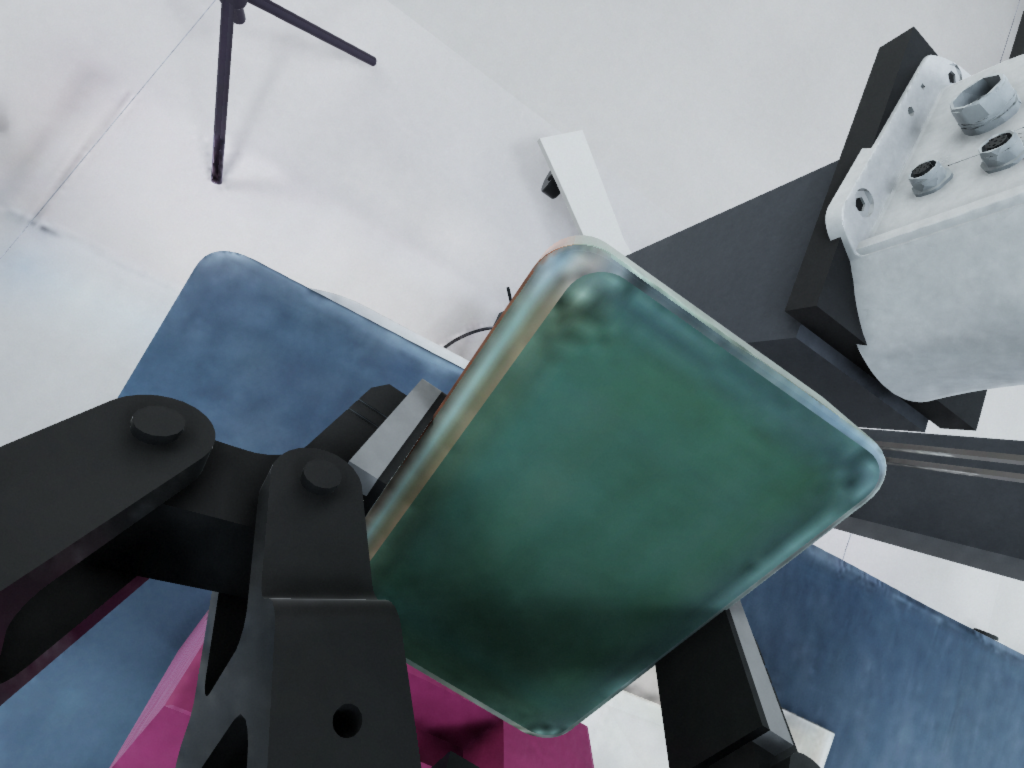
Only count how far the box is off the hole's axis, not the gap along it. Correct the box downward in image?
Yes
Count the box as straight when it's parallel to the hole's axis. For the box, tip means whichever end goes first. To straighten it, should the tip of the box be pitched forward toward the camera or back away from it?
The tip should be pitched forward toward the camera.
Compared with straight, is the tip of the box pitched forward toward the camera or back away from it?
The tip is pitched back away from the camera.
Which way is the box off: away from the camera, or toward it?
toward
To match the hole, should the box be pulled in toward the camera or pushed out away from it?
Pushed out
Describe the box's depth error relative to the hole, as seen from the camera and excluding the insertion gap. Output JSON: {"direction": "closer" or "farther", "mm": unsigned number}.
{"direction": "closer", "mm": 3}
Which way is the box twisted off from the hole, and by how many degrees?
Clockwise, 9°
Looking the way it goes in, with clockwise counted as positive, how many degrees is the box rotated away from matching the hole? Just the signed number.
+9
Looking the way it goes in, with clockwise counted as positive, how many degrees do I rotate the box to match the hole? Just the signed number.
-9
